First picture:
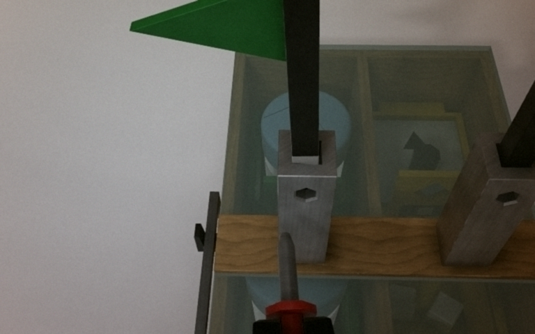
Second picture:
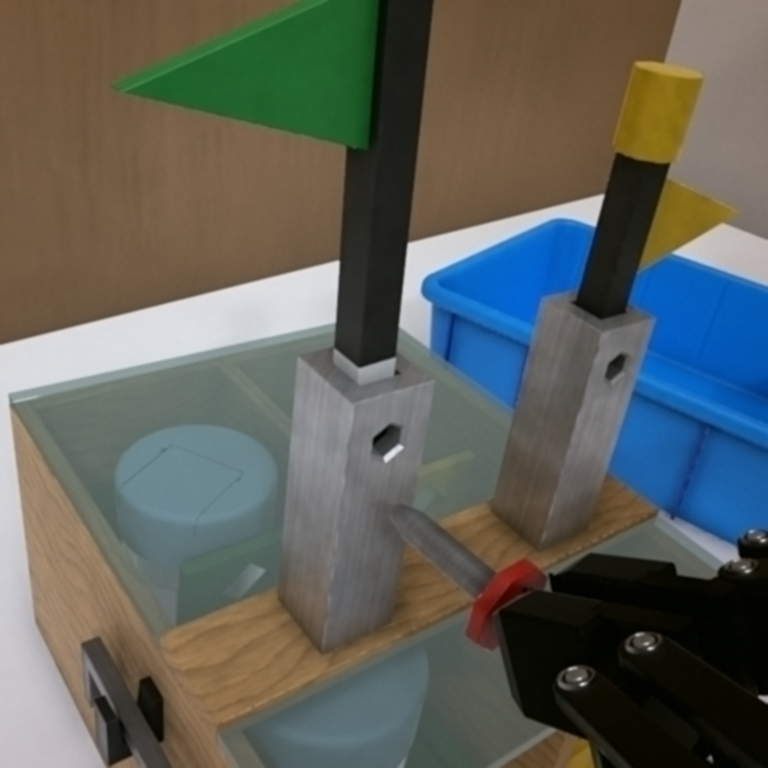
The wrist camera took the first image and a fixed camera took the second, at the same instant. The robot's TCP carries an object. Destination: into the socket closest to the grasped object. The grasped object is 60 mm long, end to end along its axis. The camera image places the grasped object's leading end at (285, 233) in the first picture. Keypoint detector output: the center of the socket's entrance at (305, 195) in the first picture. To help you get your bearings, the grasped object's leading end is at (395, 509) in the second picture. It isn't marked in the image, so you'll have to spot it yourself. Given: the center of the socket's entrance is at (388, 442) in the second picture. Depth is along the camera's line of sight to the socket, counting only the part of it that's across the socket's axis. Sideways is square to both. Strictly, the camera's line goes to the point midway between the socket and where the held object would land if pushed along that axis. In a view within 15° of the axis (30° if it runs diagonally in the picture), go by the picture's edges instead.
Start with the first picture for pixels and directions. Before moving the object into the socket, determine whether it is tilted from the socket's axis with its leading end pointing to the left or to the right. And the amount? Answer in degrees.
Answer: 5 deg left
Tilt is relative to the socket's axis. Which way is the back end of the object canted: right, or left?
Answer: It's canted right.
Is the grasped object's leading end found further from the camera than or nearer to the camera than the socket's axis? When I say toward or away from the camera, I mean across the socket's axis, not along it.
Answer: Further
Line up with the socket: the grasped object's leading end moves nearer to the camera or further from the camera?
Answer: Nearer
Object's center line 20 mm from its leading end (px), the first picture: (289, 288)
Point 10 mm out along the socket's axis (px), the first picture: (306, 220)
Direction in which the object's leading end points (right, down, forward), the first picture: [-0.05, -0.83, 0.56]
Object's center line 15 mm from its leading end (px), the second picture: (451, 557)
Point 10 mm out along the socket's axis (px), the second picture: (419, 470)
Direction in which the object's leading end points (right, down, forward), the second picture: [-0.65, -0.47, 0.60]
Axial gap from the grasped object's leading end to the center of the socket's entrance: 12.9 mm
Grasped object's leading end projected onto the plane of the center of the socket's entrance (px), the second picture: (356, 472)
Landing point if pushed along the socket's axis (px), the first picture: (285, 201)
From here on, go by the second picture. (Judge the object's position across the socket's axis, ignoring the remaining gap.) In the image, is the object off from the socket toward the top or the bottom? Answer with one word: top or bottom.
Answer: bottom
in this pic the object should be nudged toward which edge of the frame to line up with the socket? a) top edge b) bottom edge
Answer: a
